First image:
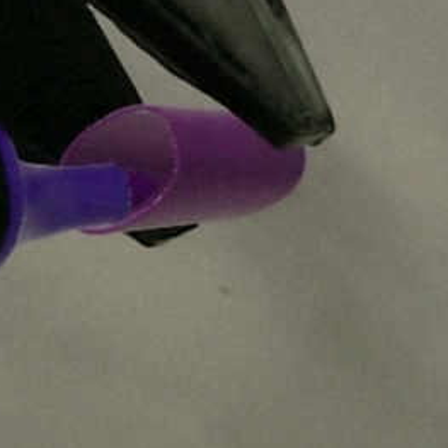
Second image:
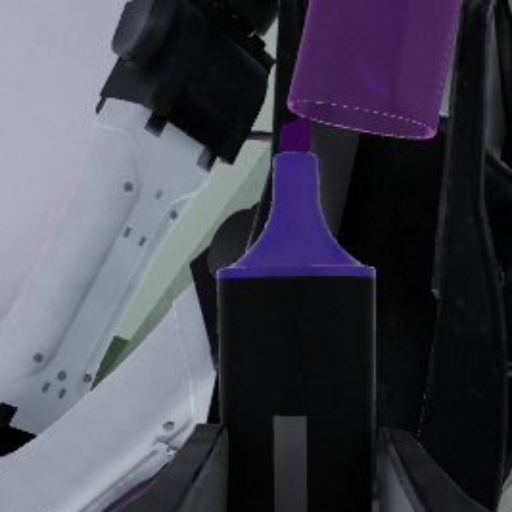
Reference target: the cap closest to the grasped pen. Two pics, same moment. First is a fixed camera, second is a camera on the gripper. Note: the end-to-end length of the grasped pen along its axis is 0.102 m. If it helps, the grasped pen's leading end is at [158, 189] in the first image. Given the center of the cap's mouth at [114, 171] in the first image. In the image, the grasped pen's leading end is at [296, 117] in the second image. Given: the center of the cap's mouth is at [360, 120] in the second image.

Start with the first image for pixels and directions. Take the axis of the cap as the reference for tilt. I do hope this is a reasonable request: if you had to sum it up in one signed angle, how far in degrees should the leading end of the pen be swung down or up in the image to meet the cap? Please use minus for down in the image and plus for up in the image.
-3°
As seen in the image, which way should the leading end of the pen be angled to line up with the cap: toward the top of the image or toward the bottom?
bottom
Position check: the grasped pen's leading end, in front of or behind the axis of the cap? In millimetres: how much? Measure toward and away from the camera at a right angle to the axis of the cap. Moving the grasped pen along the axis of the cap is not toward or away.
12.0 mm in front
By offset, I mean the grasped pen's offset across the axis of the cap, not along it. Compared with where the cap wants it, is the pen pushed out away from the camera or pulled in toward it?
Pulled in
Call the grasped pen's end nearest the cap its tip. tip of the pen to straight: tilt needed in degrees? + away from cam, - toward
+12°
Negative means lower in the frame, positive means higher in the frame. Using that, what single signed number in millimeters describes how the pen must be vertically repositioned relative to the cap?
+2.7 mm
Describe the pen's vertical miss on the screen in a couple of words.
Too far down
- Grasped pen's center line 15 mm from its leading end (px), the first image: [58, 200]
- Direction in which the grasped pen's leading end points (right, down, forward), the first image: [0.78, -0.07, 0.62]
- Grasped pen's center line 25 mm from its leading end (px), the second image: [296, 263]
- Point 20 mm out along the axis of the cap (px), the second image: [337, 231]
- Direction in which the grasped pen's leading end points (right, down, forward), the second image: [-0.01, -1.00, -0.07]
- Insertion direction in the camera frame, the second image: [0.20, -0.98, -0.08]
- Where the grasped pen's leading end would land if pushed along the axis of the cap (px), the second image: [299, 99]
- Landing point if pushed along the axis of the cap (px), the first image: [173, 188]
